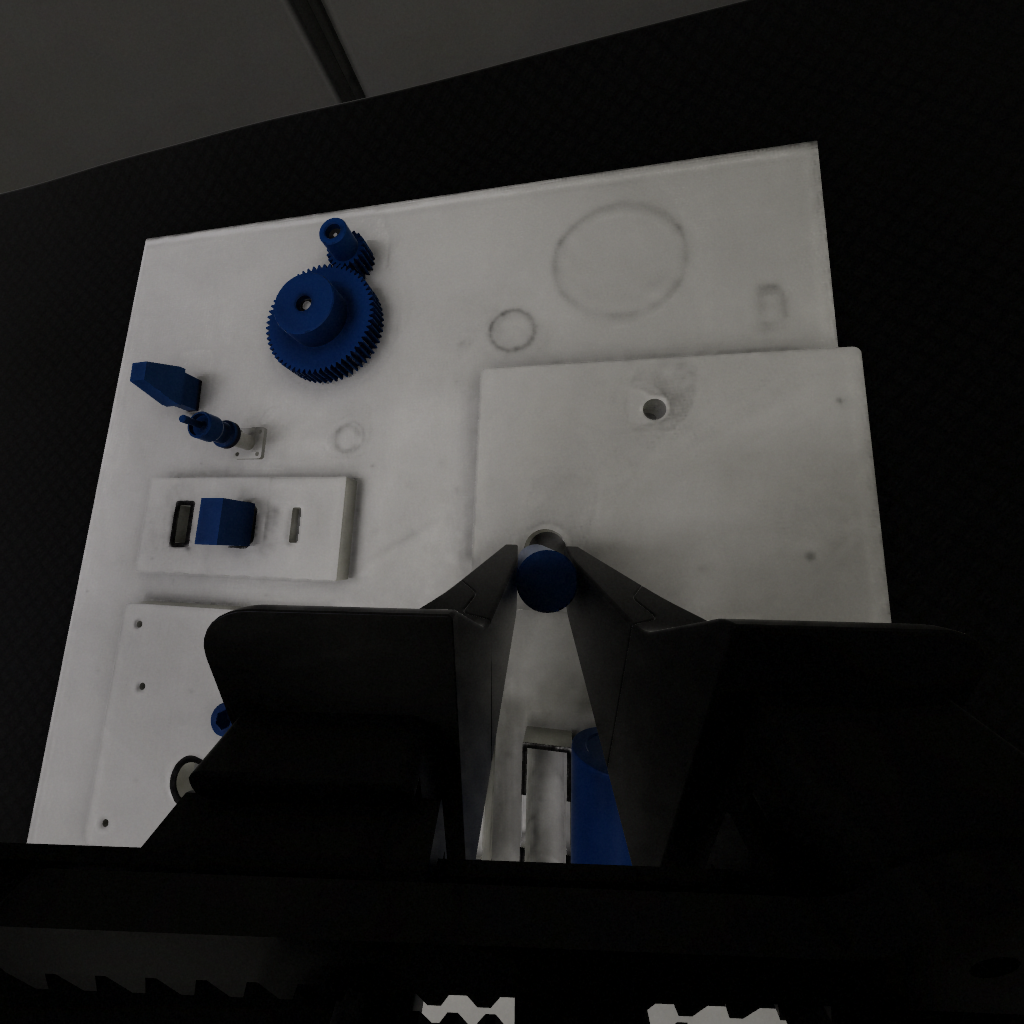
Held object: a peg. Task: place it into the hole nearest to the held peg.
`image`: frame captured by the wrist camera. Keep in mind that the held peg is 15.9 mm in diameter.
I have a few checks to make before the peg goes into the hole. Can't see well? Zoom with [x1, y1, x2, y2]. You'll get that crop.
[480, 510, 590, 620]
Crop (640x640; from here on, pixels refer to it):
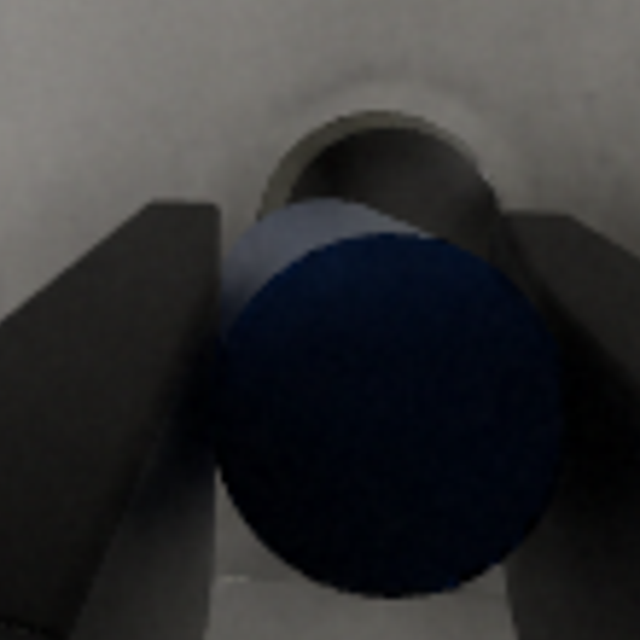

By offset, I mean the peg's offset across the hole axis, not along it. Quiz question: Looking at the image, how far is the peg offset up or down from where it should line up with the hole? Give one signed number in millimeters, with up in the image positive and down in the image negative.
-5.6 mm

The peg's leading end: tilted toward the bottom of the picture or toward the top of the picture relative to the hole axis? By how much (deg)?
Up, 4°

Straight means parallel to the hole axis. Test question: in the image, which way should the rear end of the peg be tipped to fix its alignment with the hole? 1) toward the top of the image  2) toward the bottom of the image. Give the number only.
1

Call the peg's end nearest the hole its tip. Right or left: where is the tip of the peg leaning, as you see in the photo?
left

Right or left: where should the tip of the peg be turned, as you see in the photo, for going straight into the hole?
right

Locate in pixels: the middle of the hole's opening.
[379, 234]

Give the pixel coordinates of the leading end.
[325, 315]

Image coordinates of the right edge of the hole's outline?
[504, 234]

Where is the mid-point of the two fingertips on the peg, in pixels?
[326, 296]

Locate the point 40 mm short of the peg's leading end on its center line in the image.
[374, 389]

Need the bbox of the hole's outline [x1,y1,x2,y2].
[258, 112, 503, 358]

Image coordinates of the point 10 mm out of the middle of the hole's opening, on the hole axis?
[370, 230]

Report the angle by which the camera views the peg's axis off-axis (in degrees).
6°

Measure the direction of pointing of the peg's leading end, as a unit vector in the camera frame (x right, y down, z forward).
[0.01, 0.06, 1.00]

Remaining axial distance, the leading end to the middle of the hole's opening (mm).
Hard to tell when looking along the axis: probably 0 to 5 mm. A look from the side would help.

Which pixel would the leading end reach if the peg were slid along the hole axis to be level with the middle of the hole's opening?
[329, 314]

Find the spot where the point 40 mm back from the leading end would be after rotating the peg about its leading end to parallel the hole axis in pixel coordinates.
[252, 328]
